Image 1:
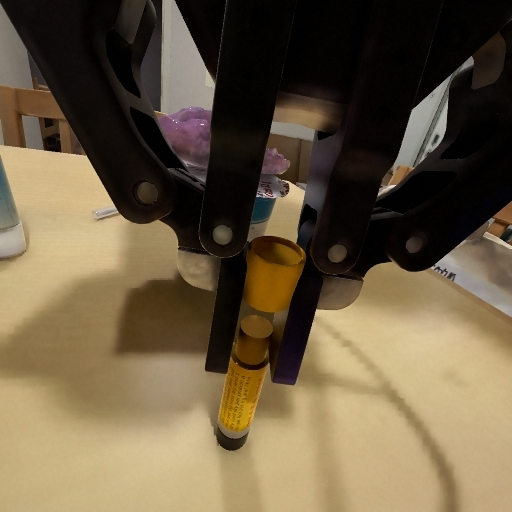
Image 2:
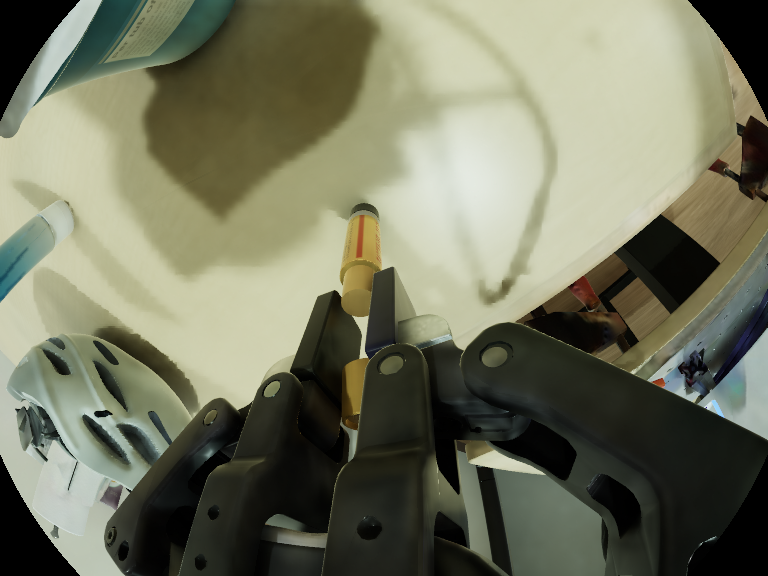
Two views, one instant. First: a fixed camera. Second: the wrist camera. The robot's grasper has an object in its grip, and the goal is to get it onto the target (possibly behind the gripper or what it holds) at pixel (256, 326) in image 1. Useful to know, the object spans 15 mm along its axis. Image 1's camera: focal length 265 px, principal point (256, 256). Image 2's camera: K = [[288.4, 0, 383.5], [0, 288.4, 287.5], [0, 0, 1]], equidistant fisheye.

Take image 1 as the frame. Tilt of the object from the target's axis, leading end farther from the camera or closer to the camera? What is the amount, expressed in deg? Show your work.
If it were straight, the object would be seen about 56° from end-on
It's seen about 51° from end-on
Its back end leans 56 - 51 = 5° closer to the camera, so its leading end points farther from the camera
=> farther, 5°
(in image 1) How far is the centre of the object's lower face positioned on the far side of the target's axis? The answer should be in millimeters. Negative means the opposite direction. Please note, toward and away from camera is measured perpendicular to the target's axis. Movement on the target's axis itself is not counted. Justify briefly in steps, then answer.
Image 1: leading end at (266, 294), target at (256, 326)
Image 2: leading end at (369, 371), target at (359, 303)
Let g be the gap along the axis, d the offset away from image 1's camera, and s the offset to the right in image 1
s ≈ 0.5 mm
In image 1 it looks 9.3 mm out along the axis: 0.76 g + 0.65 d = 9.3
In image 2 it looks 18.9 mm out along the axis: 0.66 g - 0.71 d - 0.25 s = 18.9
Solving: g = 19.6 mm, d = -8.6 mm
=> -8.6
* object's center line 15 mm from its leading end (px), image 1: (277, 250)
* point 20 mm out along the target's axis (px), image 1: (268, 278)
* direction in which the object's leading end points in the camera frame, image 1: [-0.18, 0.83, 0.52]
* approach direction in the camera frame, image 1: [-0.18, 0.88, 0.44]
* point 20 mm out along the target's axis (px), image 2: (358, 354)
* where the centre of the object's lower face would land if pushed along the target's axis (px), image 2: (369, 321)
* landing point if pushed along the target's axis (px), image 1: (254, 343)
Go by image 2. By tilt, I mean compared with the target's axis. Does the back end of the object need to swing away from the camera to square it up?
No
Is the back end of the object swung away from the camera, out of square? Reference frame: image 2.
Yes
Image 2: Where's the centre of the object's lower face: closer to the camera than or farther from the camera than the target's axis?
farther
